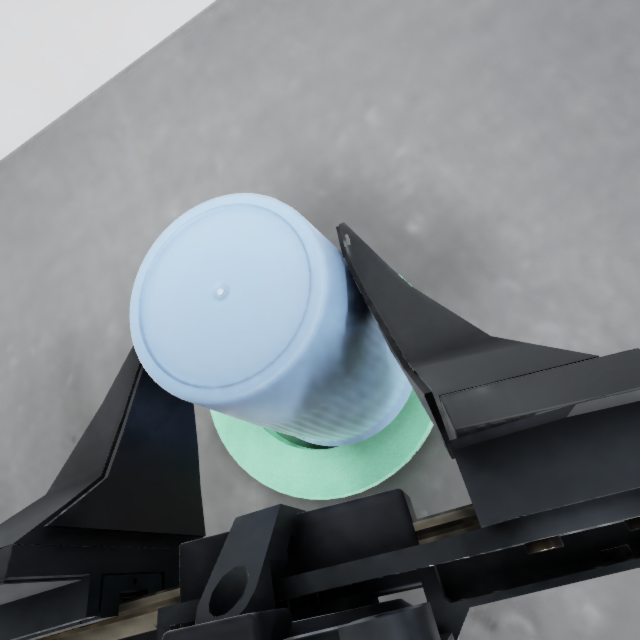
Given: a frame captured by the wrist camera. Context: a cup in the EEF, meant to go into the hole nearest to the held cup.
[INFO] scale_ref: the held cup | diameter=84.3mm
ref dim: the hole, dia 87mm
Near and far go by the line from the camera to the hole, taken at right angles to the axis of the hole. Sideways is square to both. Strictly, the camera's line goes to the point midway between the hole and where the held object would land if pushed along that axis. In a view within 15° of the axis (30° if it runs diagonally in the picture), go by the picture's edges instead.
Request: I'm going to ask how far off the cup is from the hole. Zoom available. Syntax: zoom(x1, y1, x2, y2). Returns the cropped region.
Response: zoom(150, 190, 530, 570)
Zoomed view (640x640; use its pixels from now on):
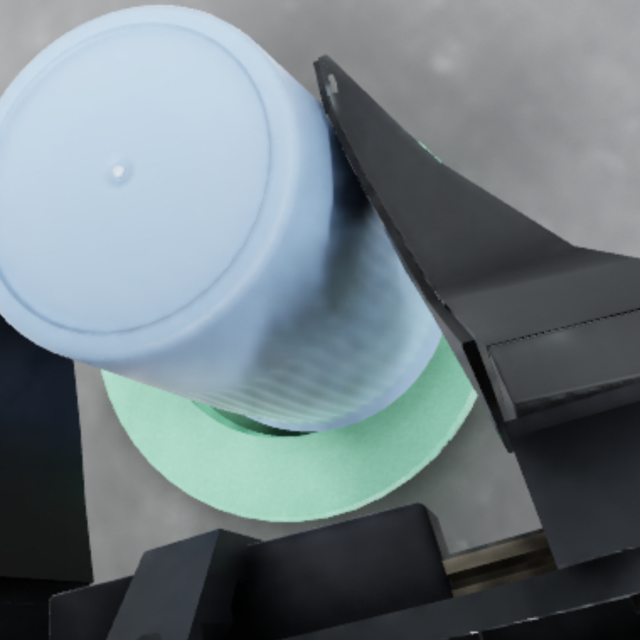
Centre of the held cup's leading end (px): (306, 284)
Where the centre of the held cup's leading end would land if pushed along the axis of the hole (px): (316, 290)
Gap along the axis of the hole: 11.0 mm

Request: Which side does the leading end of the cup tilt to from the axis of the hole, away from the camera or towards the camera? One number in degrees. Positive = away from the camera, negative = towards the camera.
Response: 0

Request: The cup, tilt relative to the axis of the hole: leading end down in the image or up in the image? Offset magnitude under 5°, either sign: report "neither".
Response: neither

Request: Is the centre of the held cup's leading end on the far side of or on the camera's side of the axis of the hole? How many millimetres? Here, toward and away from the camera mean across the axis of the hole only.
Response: Camera's side, 10.8 mm
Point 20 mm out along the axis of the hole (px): (255, 284)
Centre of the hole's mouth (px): (276, 295)
